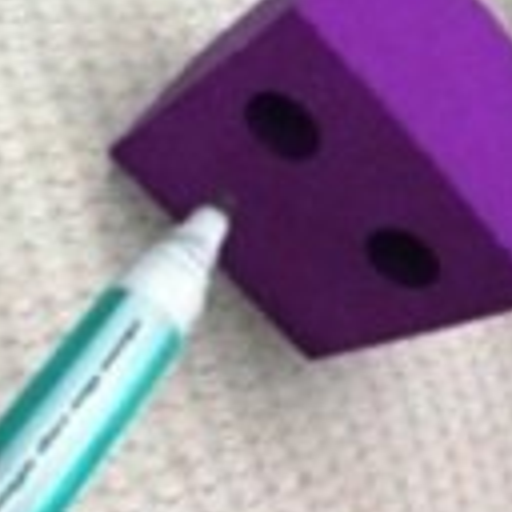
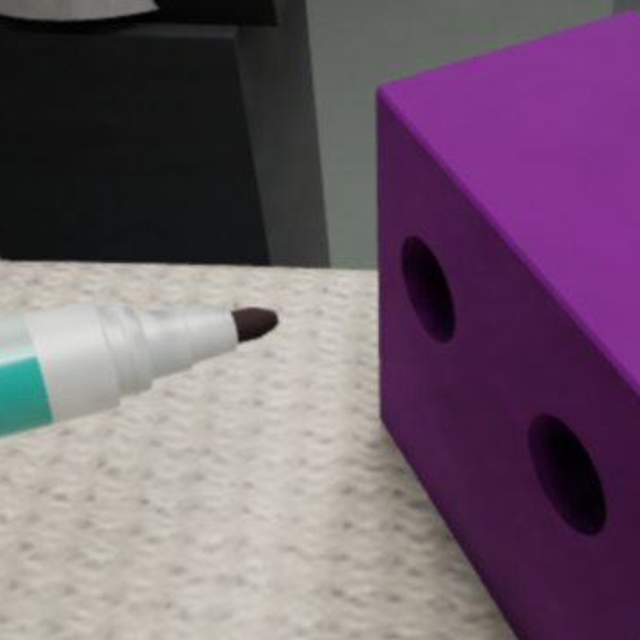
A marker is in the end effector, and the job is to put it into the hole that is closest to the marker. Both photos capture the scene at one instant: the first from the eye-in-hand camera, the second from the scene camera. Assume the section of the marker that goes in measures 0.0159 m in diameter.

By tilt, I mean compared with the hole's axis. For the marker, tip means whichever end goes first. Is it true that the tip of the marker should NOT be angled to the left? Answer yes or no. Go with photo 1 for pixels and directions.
yes
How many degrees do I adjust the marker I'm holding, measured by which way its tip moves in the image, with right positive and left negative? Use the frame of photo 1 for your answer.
2°
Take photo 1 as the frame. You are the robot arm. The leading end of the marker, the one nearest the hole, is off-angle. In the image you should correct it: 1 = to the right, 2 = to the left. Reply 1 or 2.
1
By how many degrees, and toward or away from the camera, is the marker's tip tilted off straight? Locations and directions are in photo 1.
10 degrees, away from the camera.
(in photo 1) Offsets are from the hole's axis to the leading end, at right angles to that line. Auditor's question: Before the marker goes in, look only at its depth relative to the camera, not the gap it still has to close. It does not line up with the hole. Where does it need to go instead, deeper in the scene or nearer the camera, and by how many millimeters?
Deeper in the scene, 5.0 mm
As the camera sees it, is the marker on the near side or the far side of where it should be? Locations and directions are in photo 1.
the near side
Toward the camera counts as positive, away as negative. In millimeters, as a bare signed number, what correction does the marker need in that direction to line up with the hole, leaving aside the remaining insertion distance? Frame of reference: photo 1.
-5.0
